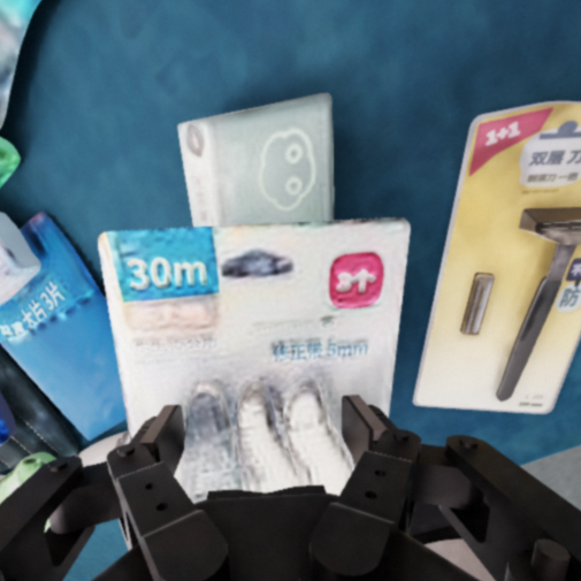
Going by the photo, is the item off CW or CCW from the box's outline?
It's off 2° CW.
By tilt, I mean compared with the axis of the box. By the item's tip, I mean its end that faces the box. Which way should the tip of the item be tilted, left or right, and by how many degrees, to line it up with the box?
Right, 7 degrees
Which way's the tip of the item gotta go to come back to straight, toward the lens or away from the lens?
Toward
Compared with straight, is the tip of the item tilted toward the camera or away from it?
The tip is tilted 10° away from the camera.
